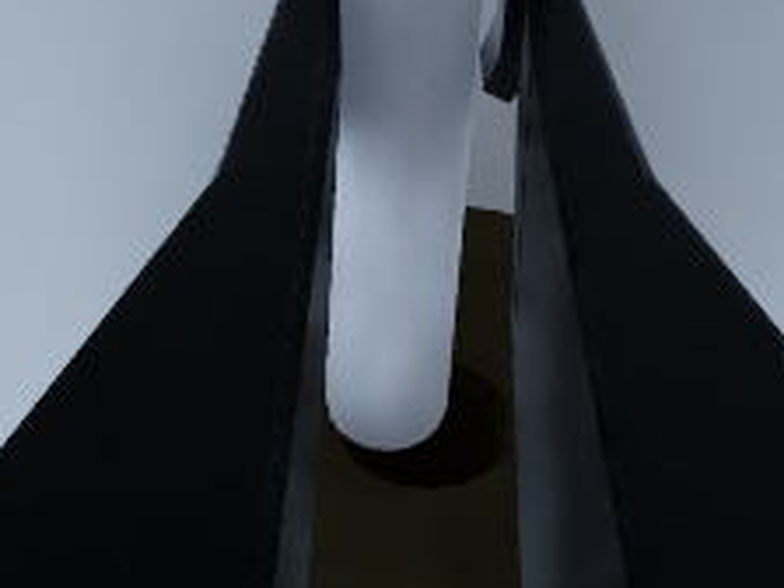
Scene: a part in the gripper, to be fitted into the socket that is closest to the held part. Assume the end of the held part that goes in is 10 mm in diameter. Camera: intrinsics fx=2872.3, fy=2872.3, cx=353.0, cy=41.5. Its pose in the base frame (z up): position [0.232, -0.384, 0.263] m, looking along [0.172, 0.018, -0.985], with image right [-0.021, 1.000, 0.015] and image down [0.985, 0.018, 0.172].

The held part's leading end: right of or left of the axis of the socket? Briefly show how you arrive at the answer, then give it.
Leading end at [386, 400], socket at [425, 422]
Gap along the axis ≈ 3.1 mm
Pushed straight in, it lands at [385, 426]
Its miss has a component of 39.8 px left
Scale that way ≈ 11.99 px/mm
Offset = 39.8 / 11.99 = 3.3 mm
So: left

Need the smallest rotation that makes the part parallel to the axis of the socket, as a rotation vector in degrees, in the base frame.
[0, -9, 0]

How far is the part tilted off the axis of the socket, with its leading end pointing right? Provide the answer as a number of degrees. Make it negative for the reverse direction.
-1

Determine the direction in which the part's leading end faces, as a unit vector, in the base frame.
[0.79, 0.00, -0.61]

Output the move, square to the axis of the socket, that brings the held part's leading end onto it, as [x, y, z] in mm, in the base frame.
[-0.3, 3.4, -0.5]

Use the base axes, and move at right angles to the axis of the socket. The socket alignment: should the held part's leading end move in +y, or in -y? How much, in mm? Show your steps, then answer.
Move right ≈ 3.3 mm, along [0.03, 1.00, 0.05]
Move away from the camera ≈ 0.8 mm, along [-0.49, 0.06, -0.87]
y: 3.3 × 1.0 + 0.8 × 0.06 = 3.3 mm
So: +y, 3.3 mm

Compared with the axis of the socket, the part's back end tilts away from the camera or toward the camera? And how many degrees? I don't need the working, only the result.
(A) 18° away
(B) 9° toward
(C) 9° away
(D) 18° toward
B

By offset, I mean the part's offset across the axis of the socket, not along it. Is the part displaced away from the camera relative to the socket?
No
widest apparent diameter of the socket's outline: 177 px
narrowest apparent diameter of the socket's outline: 129 px
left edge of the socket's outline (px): [335, 417]
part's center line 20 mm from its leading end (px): [396, 251]
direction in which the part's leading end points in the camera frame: [-0.03, 0.67, 0.74]
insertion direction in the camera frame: [-0.03, 0.78, 0.63]
